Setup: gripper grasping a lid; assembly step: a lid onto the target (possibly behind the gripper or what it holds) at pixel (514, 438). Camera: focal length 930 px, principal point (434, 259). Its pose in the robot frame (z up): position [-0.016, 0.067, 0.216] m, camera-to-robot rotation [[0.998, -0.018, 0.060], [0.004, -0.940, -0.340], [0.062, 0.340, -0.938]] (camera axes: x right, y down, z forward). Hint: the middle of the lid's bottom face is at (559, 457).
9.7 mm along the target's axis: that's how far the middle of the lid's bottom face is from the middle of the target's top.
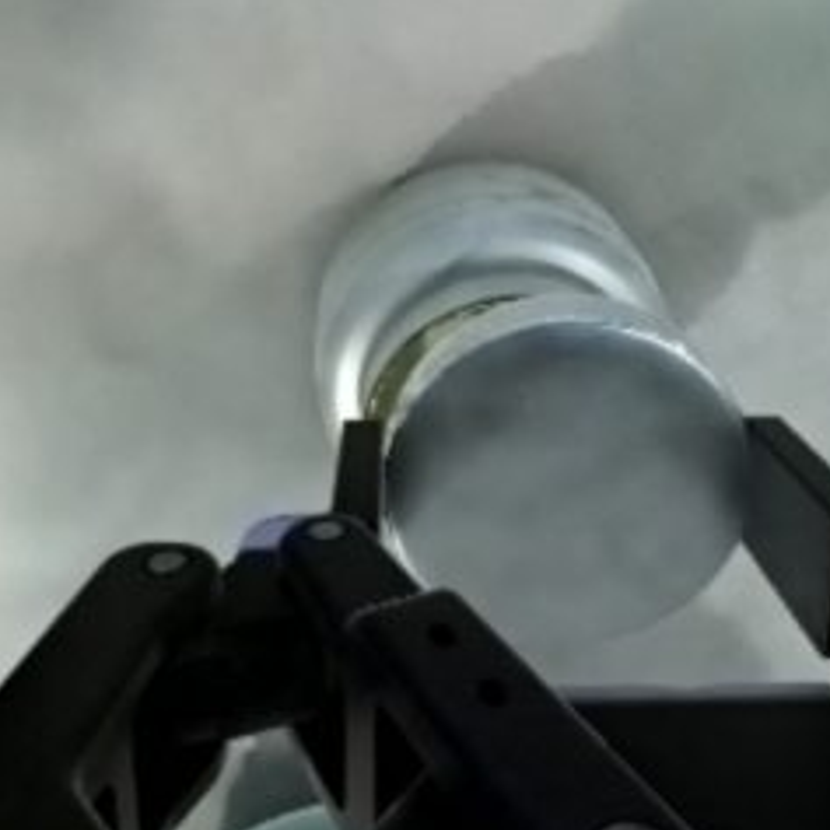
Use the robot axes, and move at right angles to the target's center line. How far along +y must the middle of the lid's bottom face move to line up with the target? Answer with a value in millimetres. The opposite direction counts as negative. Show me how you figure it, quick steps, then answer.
Move right ≈ -6.9 mm, along [0.95, 0.30, 0.00]
Move farther from the camera ≈ -0.5 mm, along [0.30, -0.95, 0.00]
y: -6.9 × 0.3 + -0.5 × -0.95 = -1.6 mm
Final answer: -1.6

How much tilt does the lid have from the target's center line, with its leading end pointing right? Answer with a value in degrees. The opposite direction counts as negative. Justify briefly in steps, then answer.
Leading end at (559, 457)
10 mm back along its center line: (568, 486)
If it were straight, that would be at (570, 488)
The difference has a component of 1.7 px left
At about 5.82 px/mm, that's 1.7 / 5.82 = 0.3 mm
Its tail end leans asin(0.3 / 10) = 2° that way, so its leading end points right
Final answer: +2

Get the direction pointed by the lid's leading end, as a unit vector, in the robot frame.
[0.04, -0.05, -1.00]

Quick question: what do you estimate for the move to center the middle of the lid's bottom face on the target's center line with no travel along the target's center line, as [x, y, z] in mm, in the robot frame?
[-6.8, -1.6, 0.0]

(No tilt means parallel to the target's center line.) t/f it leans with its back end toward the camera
true

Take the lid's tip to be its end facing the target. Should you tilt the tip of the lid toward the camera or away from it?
toward
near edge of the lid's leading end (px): (511, 299)
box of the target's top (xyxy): [360, 295, 664, 565]
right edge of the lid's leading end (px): (730, 408)
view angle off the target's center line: 32°
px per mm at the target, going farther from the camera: 4.5
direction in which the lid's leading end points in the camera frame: [-0.02, -0.30, 0.95]
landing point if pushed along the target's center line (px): (550, 429)
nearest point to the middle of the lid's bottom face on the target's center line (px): (522, 465)
